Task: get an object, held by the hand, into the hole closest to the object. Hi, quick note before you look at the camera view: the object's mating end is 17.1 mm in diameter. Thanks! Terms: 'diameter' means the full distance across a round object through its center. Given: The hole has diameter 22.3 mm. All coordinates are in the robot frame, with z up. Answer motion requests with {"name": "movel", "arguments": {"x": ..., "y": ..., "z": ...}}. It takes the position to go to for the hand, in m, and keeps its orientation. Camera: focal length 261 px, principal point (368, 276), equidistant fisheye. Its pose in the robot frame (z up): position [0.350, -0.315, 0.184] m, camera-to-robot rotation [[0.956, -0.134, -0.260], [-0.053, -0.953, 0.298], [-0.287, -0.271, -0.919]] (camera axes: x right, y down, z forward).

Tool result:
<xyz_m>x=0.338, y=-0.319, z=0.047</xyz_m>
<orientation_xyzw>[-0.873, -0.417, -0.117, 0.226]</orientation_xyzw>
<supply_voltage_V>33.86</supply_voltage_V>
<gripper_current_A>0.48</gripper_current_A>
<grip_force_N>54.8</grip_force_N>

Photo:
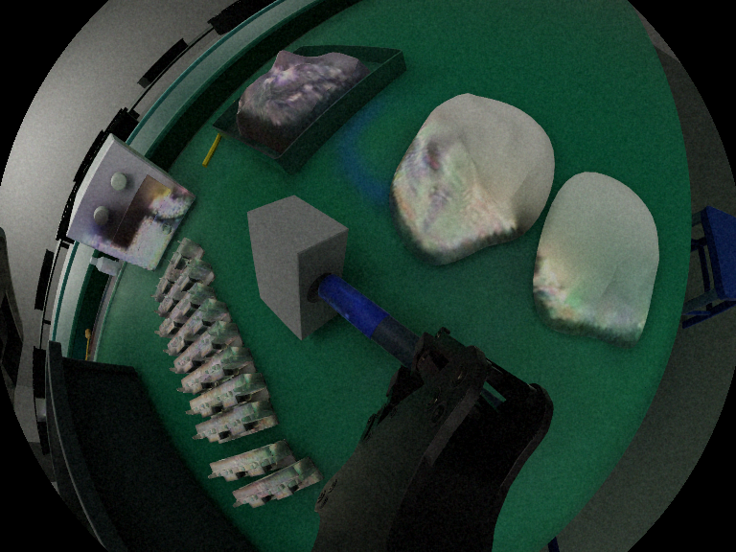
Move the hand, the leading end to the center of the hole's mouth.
{"name": "movel", "arguments": {"x": 0.333, "y": -0.320, "z": 0.045}}
